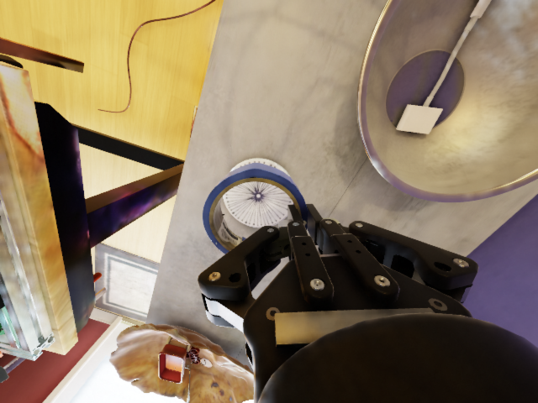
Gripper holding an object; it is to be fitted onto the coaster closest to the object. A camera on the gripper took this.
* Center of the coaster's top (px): (258, 196)
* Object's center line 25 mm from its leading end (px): (256, 221)
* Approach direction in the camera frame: [0.07, -0.38, 0.92]
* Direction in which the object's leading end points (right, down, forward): [-0.03, -0.39, 0.92]
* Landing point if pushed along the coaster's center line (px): (263, 188)
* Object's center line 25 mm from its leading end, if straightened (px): (253, 220)
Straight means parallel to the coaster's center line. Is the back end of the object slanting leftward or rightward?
It slants rightward.
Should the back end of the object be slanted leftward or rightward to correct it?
It should be slanted leftward.
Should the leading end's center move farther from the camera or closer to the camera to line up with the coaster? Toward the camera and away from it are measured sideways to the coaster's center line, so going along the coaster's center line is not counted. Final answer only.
Farther
